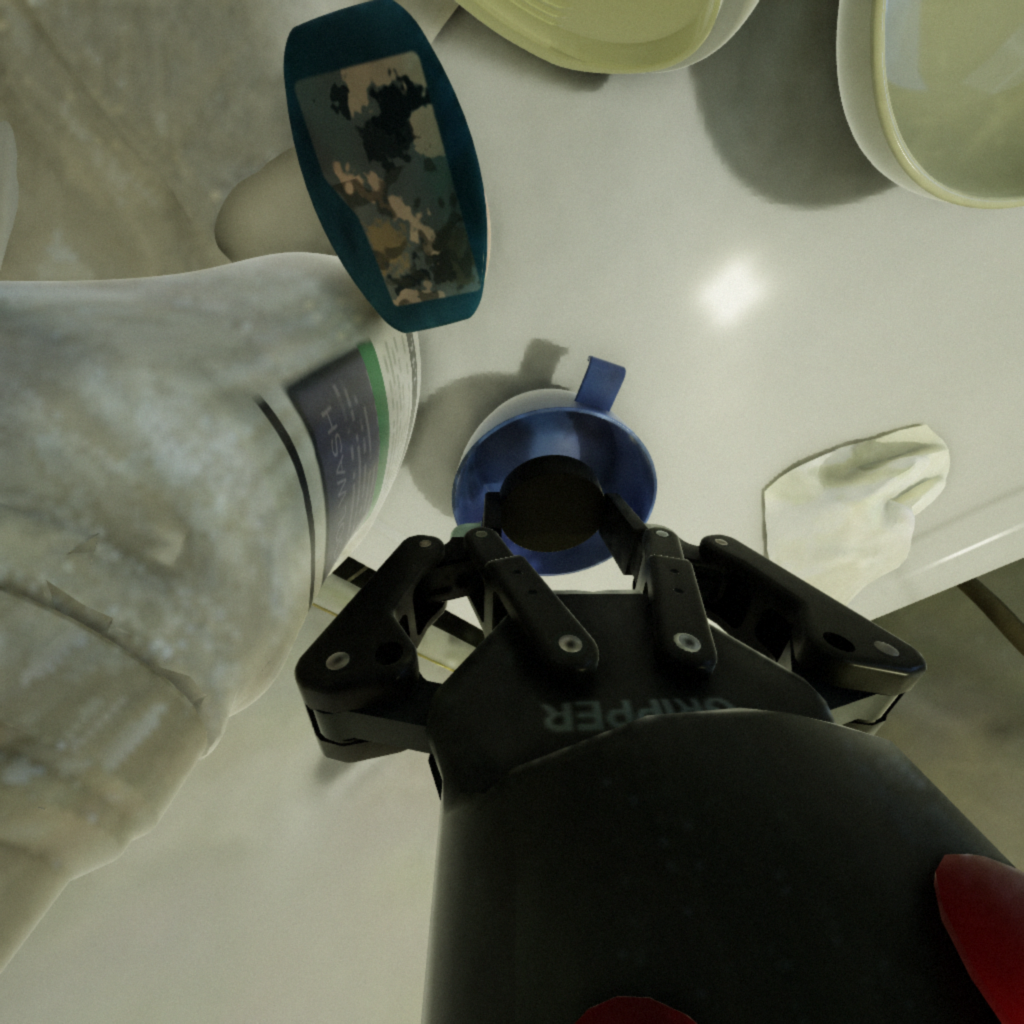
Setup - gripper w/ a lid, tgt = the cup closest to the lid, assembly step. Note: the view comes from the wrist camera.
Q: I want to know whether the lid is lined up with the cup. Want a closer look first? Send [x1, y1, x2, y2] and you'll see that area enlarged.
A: [320, 270, 730, 680]
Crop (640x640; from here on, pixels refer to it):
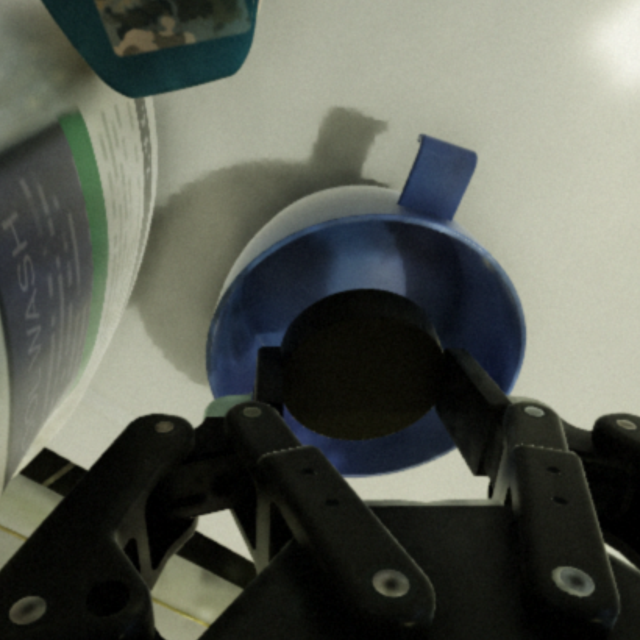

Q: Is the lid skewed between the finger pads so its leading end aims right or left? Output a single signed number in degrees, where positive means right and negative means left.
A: 0

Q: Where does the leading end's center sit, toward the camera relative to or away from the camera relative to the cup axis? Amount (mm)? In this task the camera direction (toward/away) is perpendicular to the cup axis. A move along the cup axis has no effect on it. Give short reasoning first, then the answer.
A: Leading end at [357, 354], cup at [364, 368]
Gap along the axis ≈ 7.2 mm
Pushed straight in, it lands at [355, 342]
Its miss has a component of 27.4 px toward the camera
Scale that way ≈ 2.52 px/mm
Offset = 27.4 / 2.52 = 10.9 mm
Final answer: Toward, 10.9 mm

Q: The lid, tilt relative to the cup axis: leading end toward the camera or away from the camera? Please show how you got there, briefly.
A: Leading end at [357, 354]
10 mm back along its center line: [361, 375]
If it were straight, that would be at [360, 373]
The difference has a component of 3.0 px away from the camera
At about 2.71 px/mm, that's 3.0 / 2.71 = 1.1 mm
Its rear end leans asin(1.1 / 10) = 6° that way, so its leading end points toward the camera
Final answer: Toward

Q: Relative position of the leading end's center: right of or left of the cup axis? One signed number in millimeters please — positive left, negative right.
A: 1.2
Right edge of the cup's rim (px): [521, 341]
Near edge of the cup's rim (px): [338, 222]
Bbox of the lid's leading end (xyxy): [279, 287, 436, 409]
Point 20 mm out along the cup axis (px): [370, 406]
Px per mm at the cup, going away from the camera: 2.4
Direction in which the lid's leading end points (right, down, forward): [-0.04, -0.67, 0.74]
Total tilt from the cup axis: 6°
